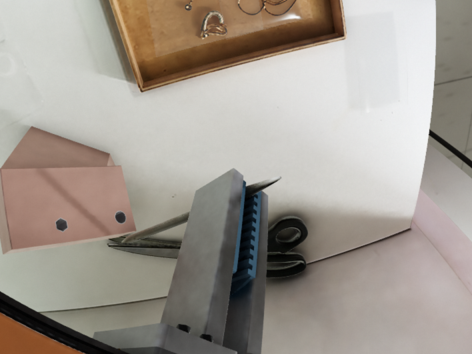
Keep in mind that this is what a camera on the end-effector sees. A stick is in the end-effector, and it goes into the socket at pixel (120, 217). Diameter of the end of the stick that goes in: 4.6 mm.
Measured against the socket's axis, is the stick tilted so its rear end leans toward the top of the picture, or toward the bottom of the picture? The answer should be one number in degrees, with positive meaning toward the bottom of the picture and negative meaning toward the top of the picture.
-2
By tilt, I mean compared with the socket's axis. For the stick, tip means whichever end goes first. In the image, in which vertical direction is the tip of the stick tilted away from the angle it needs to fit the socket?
Down
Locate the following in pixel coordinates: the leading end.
(122, 242)
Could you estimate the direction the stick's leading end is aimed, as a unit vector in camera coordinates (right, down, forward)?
[-0.61, 0.40, 0.68]
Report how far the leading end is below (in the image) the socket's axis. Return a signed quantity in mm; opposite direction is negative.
15
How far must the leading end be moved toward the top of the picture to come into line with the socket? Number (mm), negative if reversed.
15
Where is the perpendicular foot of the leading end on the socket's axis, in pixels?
(122, 216)
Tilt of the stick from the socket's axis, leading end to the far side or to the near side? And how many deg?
far side, 3 degrees
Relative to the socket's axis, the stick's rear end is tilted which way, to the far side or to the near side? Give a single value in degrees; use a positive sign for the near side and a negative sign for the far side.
3
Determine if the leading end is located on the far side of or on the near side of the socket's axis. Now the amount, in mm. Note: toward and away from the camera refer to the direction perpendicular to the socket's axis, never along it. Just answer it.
near side, 7 mm
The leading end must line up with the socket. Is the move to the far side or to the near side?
far side
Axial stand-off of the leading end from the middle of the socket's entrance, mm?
2 mm
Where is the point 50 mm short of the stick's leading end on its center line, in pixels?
(167, 224)
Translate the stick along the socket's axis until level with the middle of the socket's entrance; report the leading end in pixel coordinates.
(120, 242)
